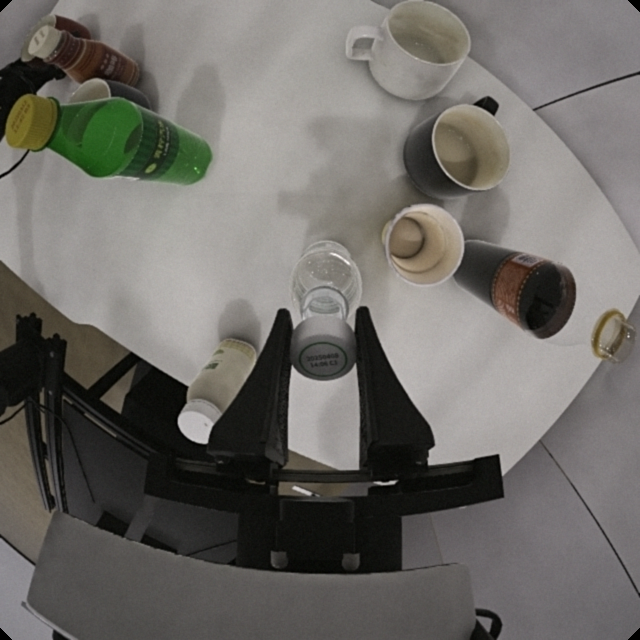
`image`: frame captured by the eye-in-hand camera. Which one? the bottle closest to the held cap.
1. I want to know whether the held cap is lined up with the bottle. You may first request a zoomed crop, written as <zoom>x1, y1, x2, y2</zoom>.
<zoom>270, 270, 380, 380</zoom>
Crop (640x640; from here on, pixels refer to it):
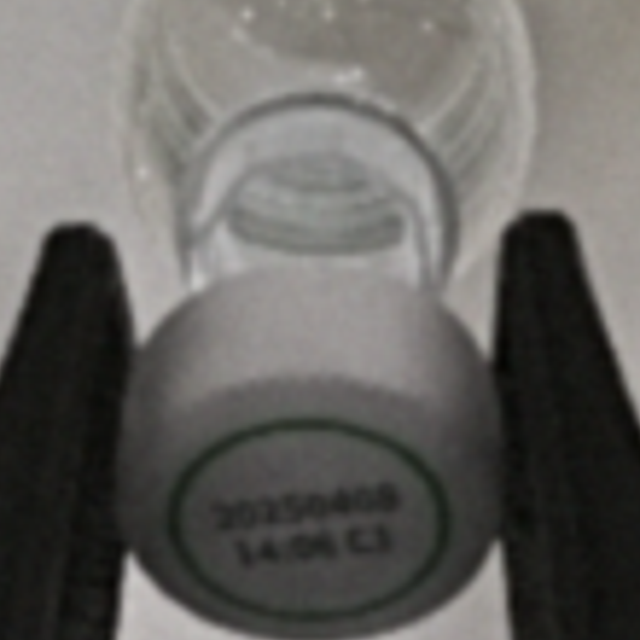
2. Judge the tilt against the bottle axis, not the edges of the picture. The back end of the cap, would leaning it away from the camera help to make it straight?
No
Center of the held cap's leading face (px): (312, 406)
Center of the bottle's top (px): (315, 270)
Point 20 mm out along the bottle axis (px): (312, 342)
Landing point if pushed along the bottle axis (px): (316, 271)
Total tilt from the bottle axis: 17°
